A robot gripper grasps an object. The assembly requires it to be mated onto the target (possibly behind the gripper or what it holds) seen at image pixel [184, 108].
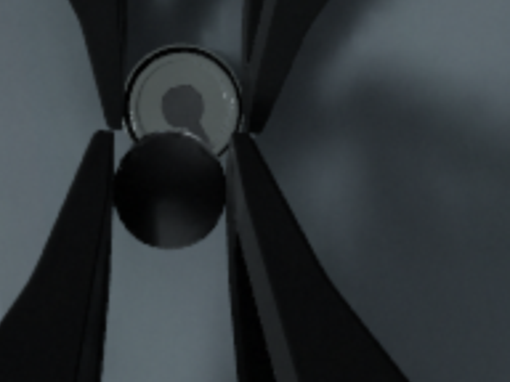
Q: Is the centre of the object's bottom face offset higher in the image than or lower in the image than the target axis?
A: lower

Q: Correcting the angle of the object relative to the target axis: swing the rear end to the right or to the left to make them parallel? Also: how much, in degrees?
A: Can't tell exactly from this view: somewhere between 30.0° left and 14.0° right. I'd look again from closer, or from another side.

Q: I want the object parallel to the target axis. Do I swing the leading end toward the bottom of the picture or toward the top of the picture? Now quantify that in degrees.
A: Can't tell exactly from this view: probably between 5.0° up and 38.0° down. A closer look or another angle would help.

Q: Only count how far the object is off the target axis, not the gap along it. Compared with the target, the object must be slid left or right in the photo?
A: Right

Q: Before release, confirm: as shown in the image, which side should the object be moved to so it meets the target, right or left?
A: Right

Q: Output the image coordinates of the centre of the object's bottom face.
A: (169, 186)

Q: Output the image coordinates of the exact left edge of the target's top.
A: (128, 108)

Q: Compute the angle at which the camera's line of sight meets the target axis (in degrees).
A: 4.5°

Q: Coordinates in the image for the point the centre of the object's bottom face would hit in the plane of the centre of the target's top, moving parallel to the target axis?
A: (163, 161)
